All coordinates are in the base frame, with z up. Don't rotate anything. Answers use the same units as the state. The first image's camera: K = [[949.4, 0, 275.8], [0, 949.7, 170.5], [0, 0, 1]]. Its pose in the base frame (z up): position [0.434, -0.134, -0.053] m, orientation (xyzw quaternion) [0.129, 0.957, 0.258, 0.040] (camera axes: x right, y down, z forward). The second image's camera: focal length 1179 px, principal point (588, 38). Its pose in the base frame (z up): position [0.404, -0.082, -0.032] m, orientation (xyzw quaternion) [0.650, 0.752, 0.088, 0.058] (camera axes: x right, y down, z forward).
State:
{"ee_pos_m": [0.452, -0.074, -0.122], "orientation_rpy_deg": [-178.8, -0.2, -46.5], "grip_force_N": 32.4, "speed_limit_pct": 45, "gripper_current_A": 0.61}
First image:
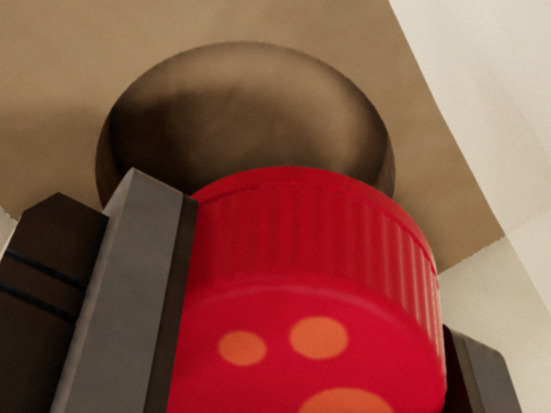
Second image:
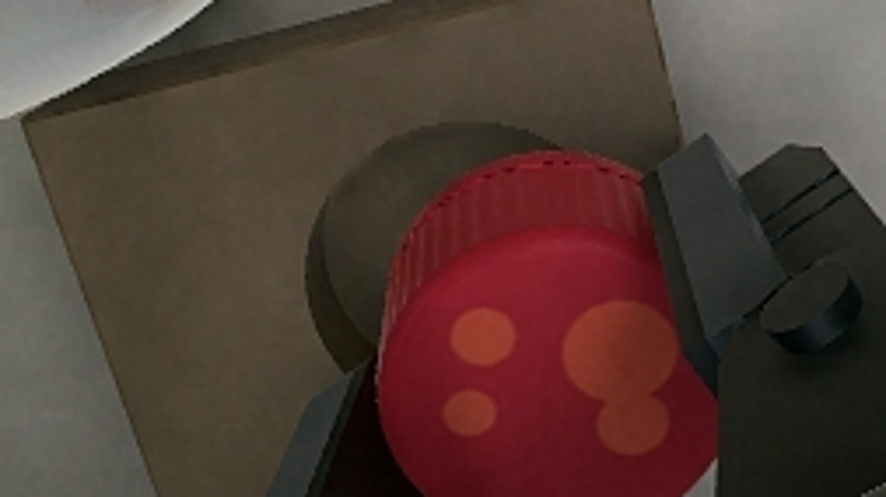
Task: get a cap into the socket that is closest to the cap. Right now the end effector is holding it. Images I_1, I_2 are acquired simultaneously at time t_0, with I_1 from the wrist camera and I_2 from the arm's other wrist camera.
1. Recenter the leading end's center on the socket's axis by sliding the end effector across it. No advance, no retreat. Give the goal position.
[0.455, -0.082, -0.122]
